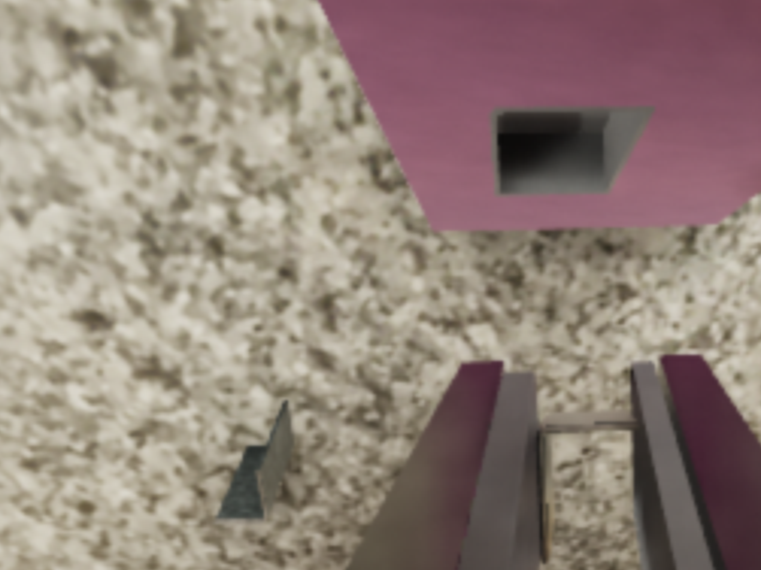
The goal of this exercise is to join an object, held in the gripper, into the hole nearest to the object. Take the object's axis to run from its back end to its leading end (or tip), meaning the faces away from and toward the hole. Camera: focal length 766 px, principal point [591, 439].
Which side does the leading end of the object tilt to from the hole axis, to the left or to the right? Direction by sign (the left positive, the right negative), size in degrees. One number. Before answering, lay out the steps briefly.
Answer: Leading end at [586, 416]
10 mm back along its center line: [590, 514]
If it were straight, that would be at [590, 514]
The difference has a component of 0.7 px to the left
At about 9.85 px/mm, that's 0.7 / 9.85 = 0.1 mm
Its back end leans asin(0.1 / 10) = 1° that way, so its leading end points to the right
Answer: -1
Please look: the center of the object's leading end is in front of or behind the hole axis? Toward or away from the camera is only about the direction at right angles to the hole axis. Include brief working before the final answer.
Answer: Leading end at [586, 416], hole at [561, 159]
Gap along the axis ≈ 26.8 mm
Pushed straight in, it lands at [574, 142]
Its miss has a component of 16.4 px toward the viewer
Scale that way ≈ 2.91 px/mm
Offset = 16.4 / 2.91 = 5.6 mm
Answer: In front
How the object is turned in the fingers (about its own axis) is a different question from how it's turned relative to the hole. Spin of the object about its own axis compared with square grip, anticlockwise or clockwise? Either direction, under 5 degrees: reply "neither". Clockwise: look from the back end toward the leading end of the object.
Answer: neither
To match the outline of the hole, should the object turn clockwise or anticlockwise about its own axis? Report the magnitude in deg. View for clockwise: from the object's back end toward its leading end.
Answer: Clockwise, 4 degrees
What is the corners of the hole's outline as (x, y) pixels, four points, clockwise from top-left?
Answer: [496, 112], [647, 111], [605, 191], [499, 193]
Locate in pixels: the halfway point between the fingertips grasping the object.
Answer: [584, 433]
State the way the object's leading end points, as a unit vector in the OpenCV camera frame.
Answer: [-0.04, -1.00, -0.08]
